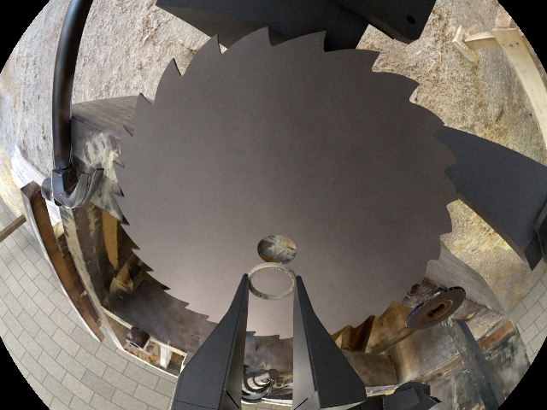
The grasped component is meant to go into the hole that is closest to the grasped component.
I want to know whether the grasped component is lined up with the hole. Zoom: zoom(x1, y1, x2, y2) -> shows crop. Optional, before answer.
zoom(230, 200, 360, 330)
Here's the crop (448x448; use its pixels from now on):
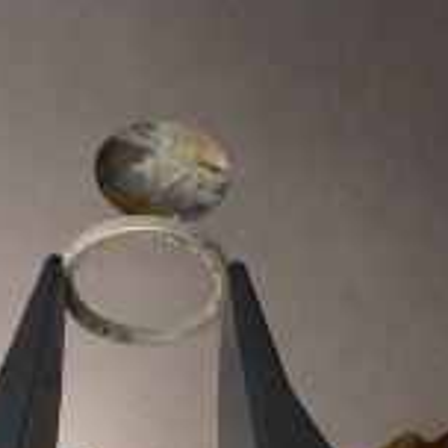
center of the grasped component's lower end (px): (145, 279)
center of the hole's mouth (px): (162, 175)
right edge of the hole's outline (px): (230, 184)
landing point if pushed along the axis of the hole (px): (163, 154)
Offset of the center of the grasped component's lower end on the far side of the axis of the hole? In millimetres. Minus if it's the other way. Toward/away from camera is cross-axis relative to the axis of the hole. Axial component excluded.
-6.3
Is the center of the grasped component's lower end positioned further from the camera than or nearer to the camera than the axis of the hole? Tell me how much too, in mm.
nearer, 6.3 mm
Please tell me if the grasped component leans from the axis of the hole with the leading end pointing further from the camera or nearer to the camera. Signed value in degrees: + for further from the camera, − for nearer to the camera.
5
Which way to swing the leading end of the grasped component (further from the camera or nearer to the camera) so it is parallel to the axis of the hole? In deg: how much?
nearer, 5°
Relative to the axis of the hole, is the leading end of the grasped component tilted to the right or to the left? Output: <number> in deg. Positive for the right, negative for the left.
-5
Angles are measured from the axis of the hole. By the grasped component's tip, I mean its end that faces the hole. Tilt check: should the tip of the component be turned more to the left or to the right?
right
